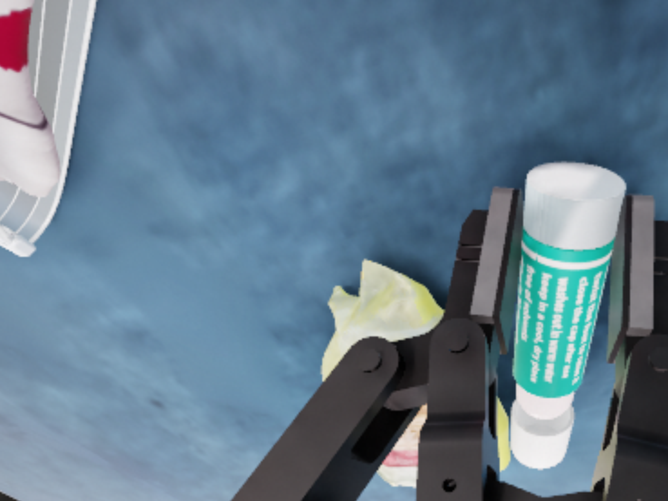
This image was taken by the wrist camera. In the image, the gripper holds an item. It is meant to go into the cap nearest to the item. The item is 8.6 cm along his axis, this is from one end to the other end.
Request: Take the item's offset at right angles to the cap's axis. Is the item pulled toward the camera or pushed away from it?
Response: pulled

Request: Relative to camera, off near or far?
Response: Near
